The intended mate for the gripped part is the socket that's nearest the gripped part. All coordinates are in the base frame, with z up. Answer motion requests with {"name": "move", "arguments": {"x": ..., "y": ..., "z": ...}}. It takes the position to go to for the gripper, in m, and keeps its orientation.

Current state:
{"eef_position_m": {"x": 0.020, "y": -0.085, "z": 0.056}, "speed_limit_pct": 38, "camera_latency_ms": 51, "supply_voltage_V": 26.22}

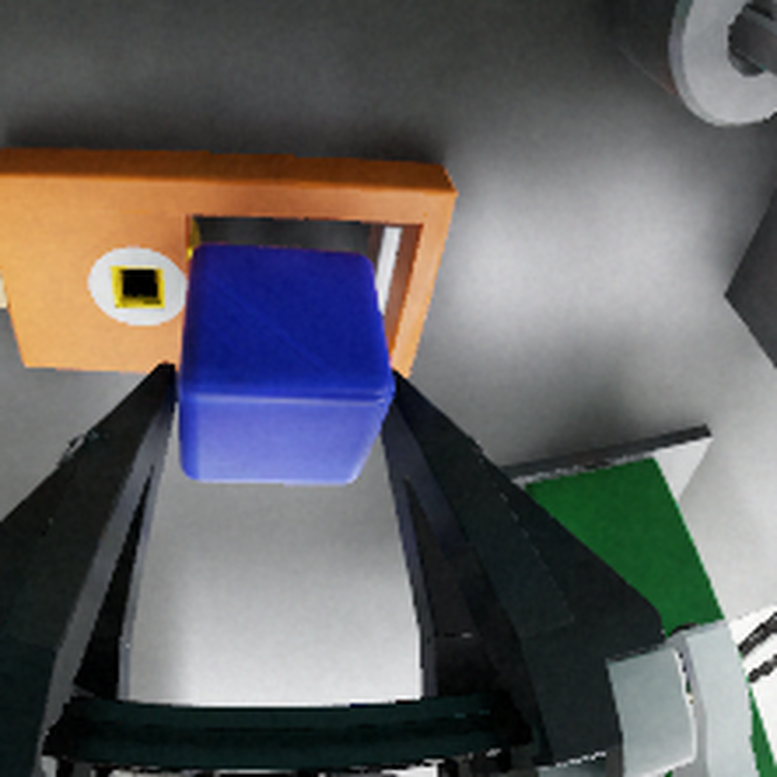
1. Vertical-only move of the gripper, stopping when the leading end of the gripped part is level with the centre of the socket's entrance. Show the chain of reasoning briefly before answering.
Now at {"x": 0.020, "y": -0.085, "z": 0.056}
Move by {"x": 0.000, "y": 0.000, "z": -0.005}
x: 0.020 + 0.000 = 0.020
y: -0.085 + 0.000 = -0.085
z: 0.056 - 0.005 = 0.051
Answer: {"name": "move", "arguments": {"x": 0.020, "y": -0.085, "z": 0.051}}
